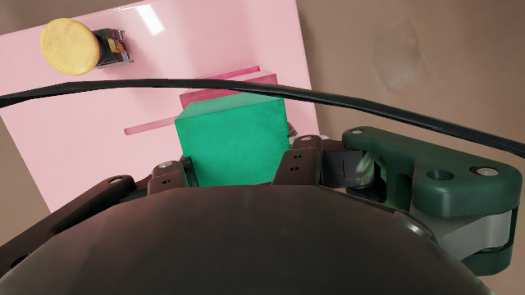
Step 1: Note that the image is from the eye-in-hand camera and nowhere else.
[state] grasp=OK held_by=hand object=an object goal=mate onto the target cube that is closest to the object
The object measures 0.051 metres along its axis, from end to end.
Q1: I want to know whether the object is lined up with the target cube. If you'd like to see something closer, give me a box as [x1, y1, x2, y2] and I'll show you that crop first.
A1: [110, 0, 340, 230]
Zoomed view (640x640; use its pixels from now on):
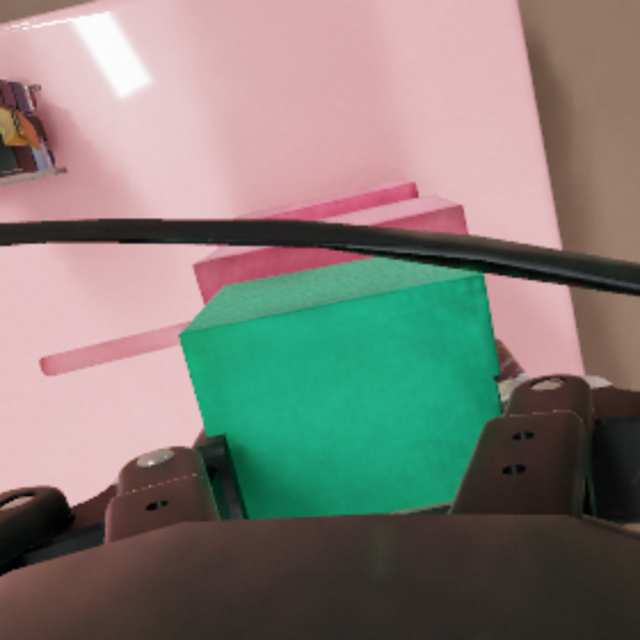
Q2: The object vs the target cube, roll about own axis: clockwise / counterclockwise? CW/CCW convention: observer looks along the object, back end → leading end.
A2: clockwise
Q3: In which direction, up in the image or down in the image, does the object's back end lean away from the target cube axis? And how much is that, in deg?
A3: 0 degrees
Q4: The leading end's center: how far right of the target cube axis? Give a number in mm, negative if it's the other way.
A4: 0.0
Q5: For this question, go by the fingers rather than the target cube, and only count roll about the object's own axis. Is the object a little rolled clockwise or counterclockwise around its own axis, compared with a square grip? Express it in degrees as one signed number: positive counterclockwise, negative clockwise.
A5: -1
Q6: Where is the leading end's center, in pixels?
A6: (359, 371)
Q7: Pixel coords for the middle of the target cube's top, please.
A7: (360, 367)
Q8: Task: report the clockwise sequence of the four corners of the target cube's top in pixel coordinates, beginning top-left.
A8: (190, 264), (464, 203), (513, 460), (265, 516)
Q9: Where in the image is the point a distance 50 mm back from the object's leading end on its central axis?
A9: (364, 446)
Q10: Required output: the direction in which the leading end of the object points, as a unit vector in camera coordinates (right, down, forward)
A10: [-0.09, -0.29, 0.95]
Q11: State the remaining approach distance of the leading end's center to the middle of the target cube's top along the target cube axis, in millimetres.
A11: Hard to tell from nearly end-on: probably 0 to 6 mm. A look from the side would settle it.
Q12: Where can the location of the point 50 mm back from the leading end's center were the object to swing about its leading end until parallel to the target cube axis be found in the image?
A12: (360, 446)
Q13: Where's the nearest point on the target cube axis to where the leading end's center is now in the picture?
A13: (360, 370)
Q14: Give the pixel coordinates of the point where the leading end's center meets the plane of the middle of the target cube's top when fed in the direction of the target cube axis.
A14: (359, 367)
